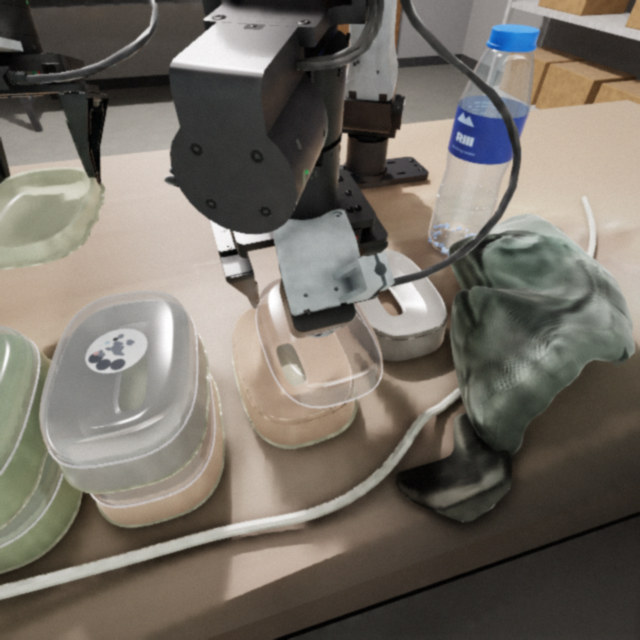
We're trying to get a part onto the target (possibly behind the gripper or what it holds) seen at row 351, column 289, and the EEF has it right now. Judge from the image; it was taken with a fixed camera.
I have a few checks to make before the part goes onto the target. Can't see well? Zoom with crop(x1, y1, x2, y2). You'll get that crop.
crop(170, 220, 440, 490)
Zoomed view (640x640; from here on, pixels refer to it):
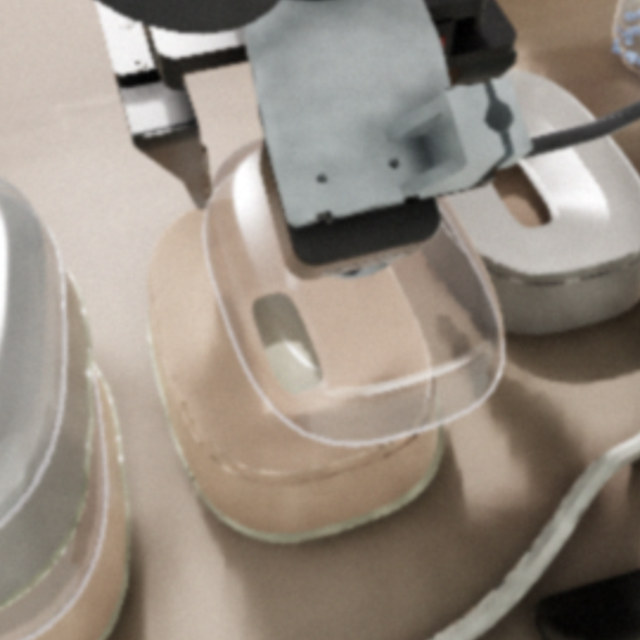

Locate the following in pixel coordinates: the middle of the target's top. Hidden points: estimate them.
[284, 310]

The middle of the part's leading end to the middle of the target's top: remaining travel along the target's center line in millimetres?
9.6 mm

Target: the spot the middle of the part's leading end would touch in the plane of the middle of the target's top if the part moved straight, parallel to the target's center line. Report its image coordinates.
[346, 293]

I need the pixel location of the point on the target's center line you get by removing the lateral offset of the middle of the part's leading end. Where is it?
[283, 293]

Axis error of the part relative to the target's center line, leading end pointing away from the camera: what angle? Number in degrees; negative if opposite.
+4

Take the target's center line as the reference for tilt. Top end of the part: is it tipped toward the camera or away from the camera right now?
toward

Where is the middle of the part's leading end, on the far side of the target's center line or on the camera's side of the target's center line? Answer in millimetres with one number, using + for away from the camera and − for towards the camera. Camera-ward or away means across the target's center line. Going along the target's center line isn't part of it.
+7.5

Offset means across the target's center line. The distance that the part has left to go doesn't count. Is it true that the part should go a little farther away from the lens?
No

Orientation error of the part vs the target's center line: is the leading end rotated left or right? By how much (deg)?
1° left
